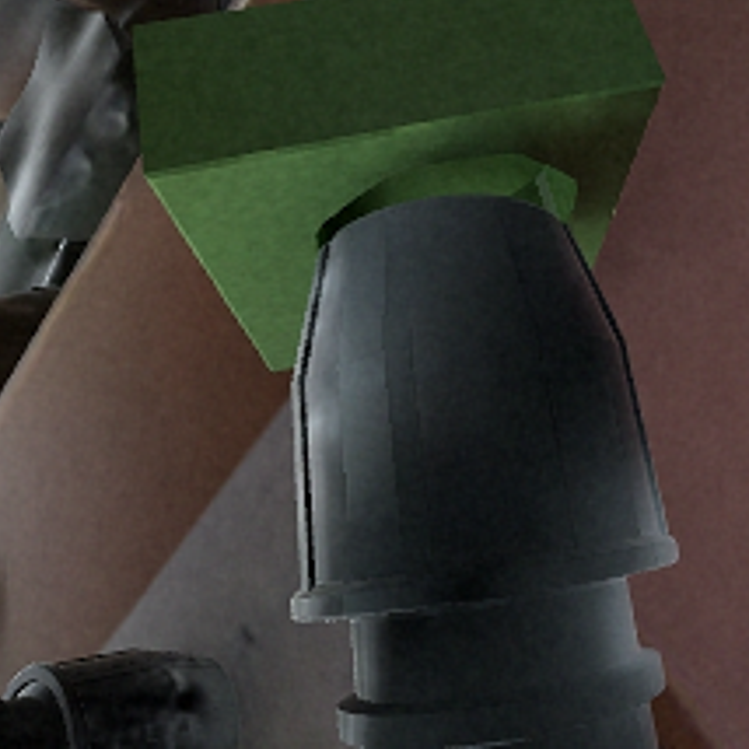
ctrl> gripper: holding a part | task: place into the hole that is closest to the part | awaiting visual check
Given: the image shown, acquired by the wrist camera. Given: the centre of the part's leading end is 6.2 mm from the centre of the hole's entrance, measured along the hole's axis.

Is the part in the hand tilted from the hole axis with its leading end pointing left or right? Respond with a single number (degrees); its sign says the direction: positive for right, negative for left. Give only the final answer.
+6
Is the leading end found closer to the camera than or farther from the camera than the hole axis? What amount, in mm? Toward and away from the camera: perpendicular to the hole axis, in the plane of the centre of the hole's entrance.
closer, 9.7 mm
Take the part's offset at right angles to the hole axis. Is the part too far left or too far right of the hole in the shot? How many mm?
Left, 1.3 mm
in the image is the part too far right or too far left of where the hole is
too far left
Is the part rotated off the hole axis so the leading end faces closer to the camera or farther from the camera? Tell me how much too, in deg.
closer, 5°
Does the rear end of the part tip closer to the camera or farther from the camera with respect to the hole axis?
farther
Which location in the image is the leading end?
[442, 242]
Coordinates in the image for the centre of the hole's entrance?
[449, 232]
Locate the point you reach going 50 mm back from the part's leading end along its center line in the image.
[493, 624]
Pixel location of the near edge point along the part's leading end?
[428, 192]
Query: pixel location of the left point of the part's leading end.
[323, 259]
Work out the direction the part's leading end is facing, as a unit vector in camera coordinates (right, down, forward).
[-0.14, -0.92, 0.35]
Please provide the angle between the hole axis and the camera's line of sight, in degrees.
63°
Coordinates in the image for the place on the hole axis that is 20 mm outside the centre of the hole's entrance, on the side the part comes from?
[479, 350]
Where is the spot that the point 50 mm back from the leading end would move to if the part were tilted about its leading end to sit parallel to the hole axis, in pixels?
[538, 616]
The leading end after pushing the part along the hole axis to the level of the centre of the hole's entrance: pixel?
[433, 205]
